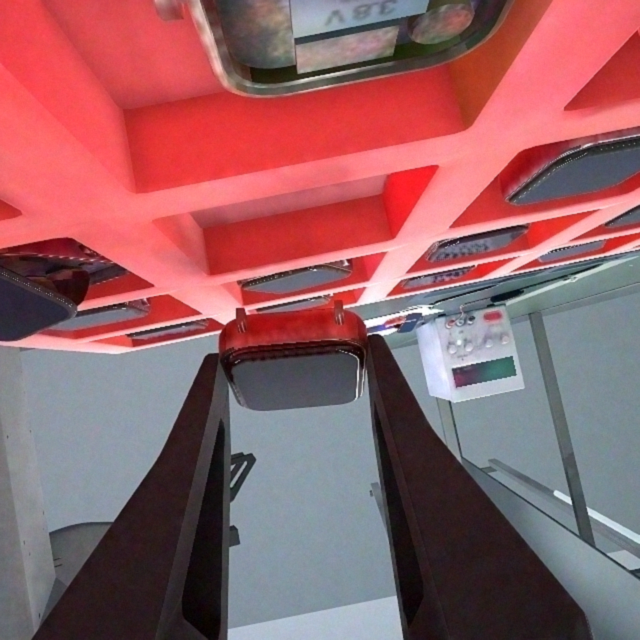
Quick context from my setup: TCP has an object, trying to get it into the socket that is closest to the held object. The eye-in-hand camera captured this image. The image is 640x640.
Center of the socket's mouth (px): [299, 233]
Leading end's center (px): [295, 340]
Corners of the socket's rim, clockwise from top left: [146, 221], [443, 163], [395, 240], [207, 277]
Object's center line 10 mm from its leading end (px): [297, 375]
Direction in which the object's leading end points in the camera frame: [-0.08, -0.88, 0.46]
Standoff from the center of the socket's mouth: 23.7 mm
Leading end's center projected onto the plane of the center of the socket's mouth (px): [277, 253]
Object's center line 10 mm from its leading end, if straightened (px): [302, 377]
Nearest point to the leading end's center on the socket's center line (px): [319, 330]
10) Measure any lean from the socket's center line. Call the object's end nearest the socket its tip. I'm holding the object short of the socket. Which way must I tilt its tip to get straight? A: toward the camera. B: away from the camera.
A
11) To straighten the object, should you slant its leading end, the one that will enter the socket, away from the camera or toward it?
toward
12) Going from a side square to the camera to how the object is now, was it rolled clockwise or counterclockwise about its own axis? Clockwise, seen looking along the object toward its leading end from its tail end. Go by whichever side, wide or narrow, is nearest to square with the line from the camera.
Counterclockwise
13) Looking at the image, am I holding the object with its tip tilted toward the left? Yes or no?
No
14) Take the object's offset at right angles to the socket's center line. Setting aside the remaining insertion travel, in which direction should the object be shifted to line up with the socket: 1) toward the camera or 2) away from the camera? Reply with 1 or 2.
1
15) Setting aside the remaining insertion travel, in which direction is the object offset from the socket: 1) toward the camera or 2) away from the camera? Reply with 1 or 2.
2
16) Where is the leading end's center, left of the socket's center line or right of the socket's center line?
Left
